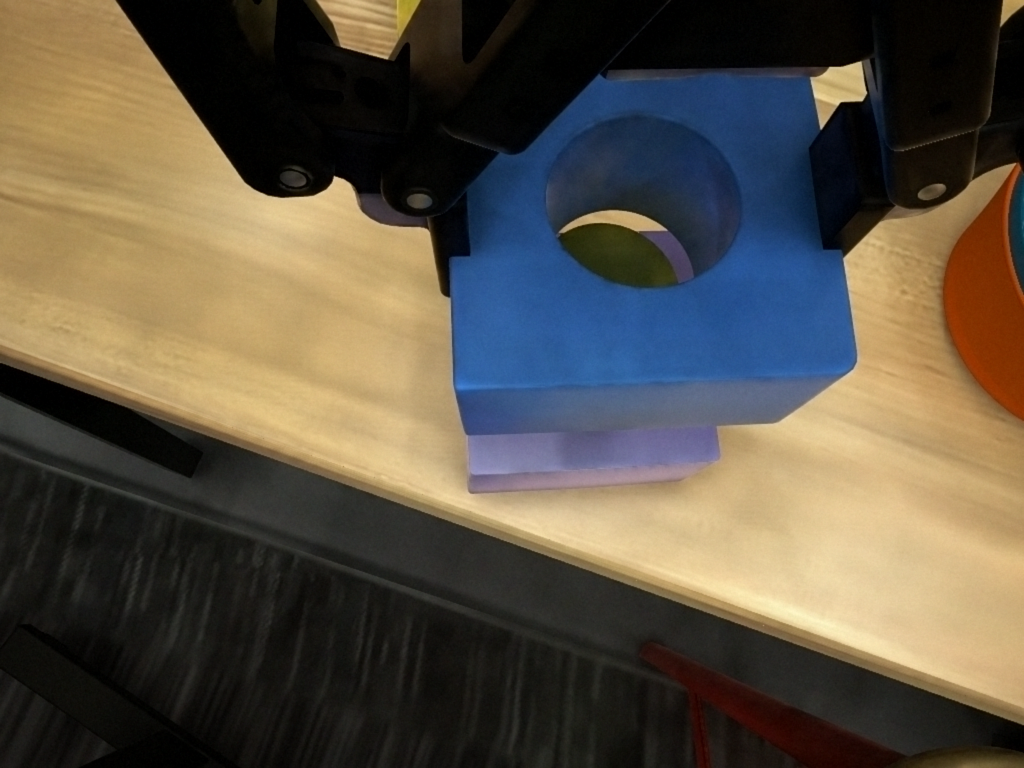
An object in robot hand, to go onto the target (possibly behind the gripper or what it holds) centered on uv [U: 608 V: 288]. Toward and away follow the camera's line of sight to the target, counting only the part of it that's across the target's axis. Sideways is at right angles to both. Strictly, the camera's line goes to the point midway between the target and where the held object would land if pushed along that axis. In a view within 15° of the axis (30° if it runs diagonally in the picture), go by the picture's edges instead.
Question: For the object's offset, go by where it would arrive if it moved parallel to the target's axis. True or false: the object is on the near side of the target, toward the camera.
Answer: True

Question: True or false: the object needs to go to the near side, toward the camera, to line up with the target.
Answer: False

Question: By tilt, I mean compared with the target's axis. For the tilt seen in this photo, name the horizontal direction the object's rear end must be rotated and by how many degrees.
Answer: Right, 4°

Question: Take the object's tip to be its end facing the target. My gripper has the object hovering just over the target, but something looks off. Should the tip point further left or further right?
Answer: Further left.

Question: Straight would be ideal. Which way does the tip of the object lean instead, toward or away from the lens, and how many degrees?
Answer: Away from the lens, 2°
